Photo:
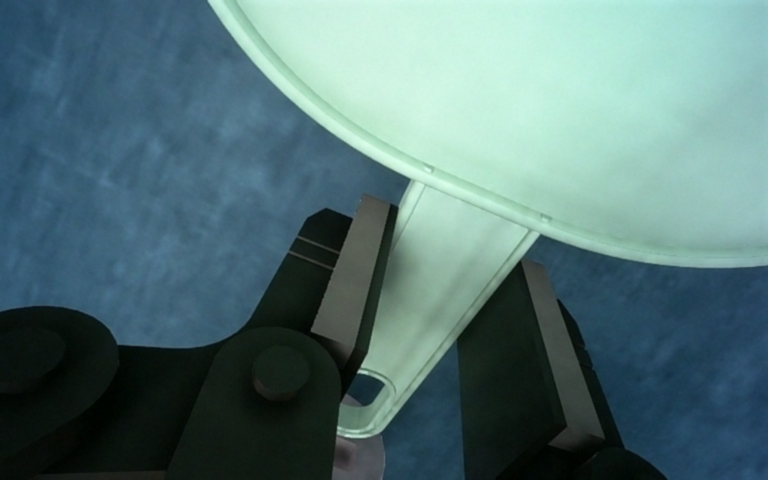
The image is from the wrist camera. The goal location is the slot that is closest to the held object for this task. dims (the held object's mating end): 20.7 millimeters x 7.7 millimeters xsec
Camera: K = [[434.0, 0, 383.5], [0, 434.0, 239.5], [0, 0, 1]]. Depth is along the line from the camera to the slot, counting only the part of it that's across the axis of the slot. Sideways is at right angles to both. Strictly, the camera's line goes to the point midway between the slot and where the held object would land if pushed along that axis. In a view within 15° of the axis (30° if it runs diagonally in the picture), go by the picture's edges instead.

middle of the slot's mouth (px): (321, 446)
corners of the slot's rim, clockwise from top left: (292, 420), (358, 444), (352, 473), (281, 448)
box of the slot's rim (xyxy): [281, 420, 358, 473]
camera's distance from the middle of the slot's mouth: 14.6 cm
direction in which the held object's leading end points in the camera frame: [-0.36, 0.73, 0.58]
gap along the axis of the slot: 2.05 cm
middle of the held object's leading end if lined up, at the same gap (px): (341, 411)
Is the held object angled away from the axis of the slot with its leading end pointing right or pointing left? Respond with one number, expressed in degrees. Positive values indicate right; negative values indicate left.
-1
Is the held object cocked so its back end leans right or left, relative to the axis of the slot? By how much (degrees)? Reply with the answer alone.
right, 1°
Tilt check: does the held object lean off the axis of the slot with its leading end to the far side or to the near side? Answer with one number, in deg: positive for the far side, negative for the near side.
0
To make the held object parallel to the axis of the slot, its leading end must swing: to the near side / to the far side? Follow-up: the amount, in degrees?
0°
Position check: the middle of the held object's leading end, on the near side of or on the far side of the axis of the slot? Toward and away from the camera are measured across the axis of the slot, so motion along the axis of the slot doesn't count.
near side
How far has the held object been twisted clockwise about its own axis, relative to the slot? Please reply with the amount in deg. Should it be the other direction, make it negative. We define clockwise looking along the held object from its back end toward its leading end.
-1
